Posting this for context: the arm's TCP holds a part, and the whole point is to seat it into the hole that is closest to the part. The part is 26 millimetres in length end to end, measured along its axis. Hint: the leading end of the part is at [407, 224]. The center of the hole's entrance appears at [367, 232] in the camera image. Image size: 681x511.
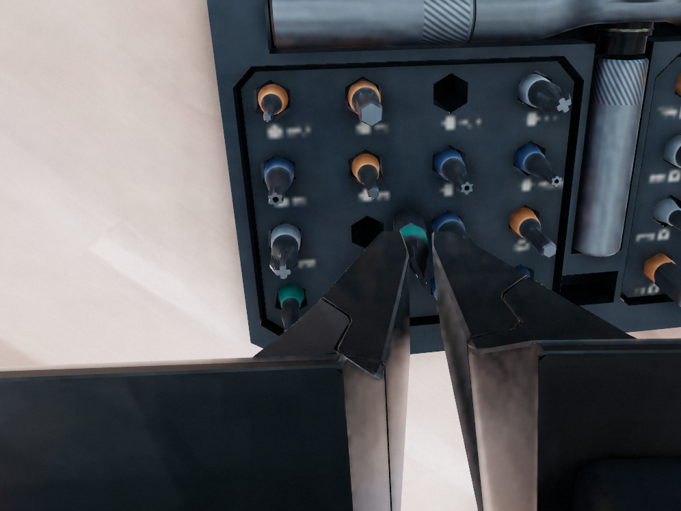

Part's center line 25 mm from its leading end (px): [418, 270]
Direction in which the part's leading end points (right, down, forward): [-0.05, -0.27, 0.96]
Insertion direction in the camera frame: [-0.14, -0.36, 0.92]
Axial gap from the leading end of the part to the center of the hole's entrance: 1.6 mm
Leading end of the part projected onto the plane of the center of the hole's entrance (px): [406, 221]
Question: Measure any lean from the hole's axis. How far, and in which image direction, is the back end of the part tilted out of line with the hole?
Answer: 3° to the left
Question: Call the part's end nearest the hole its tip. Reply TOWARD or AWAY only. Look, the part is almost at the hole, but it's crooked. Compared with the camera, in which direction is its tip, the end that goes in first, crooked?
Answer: AWAY
